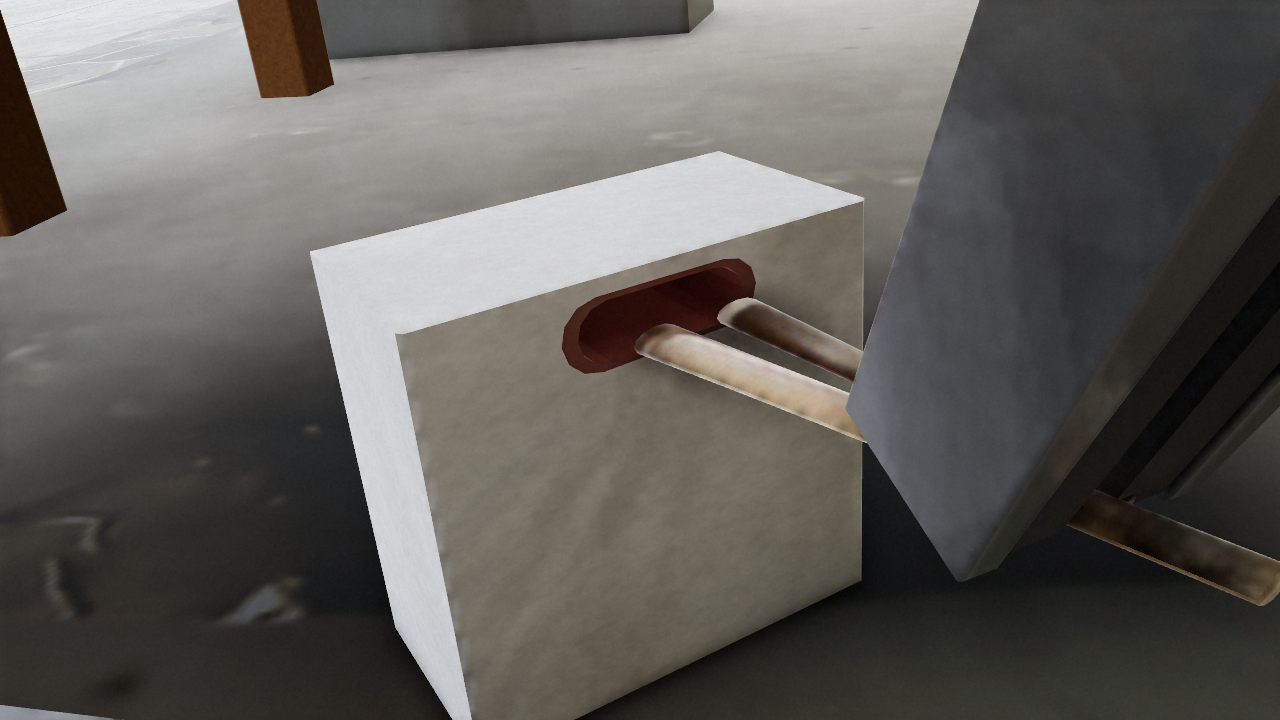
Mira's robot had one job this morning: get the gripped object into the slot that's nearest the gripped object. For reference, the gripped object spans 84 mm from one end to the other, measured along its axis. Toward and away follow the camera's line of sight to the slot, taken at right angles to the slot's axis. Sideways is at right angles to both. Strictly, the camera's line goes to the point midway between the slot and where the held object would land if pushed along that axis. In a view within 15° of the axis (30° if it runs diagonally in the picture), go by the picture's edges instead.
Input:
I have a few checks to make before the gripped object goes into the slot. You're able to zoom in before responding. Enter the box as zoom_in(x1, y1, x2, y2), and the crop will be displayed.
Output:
zoom_in(470, 170, 950, 650)
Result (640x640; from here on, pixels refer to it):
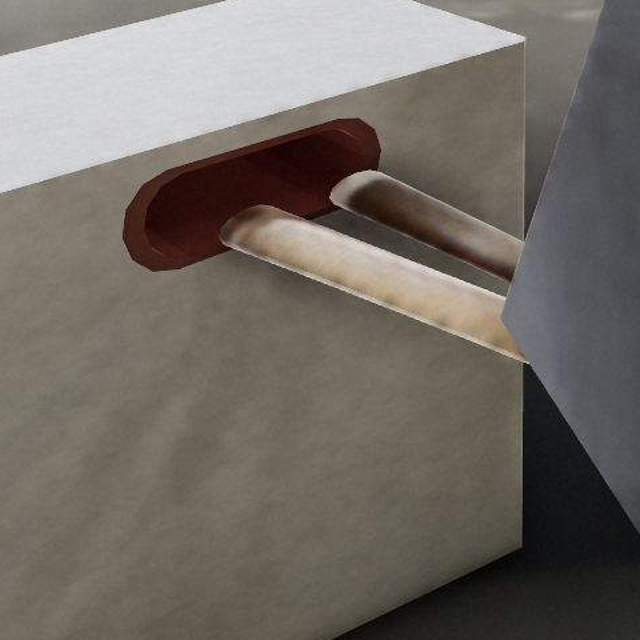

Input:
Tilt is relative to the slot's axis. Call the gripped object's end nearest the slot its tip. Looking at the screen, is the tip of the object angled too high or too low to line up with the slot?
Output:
Too low

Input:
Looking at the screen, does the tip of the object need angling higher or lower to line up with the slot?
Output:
Higher

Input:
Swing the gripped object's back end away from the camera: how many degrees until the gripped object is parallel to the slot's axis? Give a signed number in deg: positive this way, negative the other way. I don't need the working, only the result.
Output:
-1

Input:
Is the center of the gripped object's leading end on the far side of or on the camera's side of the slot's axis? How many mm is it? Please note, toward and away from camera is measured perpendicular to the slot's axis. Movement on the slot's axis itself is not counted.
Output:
far side, 4.5 mm

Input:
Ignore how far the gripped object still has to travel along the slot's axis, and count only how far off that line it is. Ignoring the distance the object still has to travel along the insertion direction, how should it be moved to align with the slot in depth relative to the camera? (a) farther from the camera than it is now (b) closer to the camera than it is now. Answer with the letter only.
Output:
b

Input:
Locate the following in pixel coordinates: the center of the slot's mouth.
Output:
(257, 193)

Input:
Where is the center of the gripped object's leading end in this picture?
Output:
(298, 205)

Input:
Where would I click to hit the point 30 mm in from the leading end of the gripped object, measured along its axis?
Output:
(492, 288)

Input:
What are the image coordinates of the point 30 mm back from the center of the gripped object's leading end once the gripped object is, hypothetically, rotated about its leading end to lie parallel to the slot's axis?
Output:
(476, 305)

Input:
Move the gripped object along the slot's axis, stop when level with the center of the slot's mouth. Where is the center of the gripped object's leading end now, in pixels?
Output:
(291, 201)
